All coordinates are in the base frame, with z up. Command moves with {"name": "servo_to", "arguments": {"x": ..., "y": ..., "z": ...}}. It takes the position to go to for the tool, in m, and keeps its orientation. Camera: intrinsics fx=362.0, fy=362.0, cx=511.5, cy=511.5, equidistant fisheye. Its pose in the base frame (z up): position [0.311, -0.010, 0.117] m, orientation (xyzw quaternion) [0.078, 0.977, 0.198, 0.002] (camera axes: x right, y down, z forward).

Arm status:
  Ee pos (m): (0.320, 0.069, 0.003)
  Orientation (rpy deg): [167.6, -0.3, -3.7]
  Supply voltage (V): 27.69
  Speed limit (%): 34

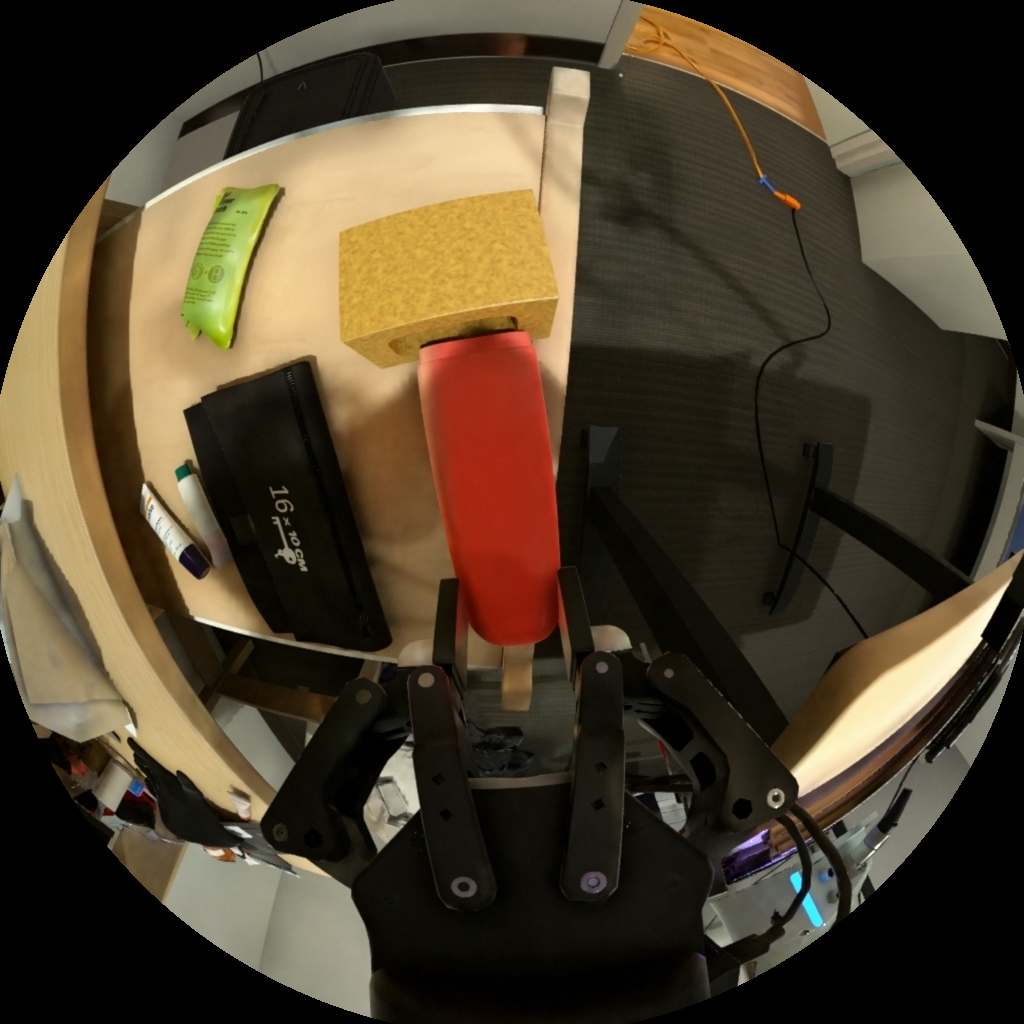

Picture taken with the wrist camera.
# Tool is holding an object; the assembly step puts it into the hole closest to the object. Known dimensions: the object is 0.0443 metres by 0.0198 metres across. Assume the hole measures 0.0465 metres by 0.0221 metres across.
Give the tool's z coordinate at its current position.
0.003
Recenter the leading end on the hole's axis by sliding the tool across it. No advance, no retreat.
{"name": "servo_to", "arguments": {"x": 0.326, "y": 0.067, "z": 0.011}}
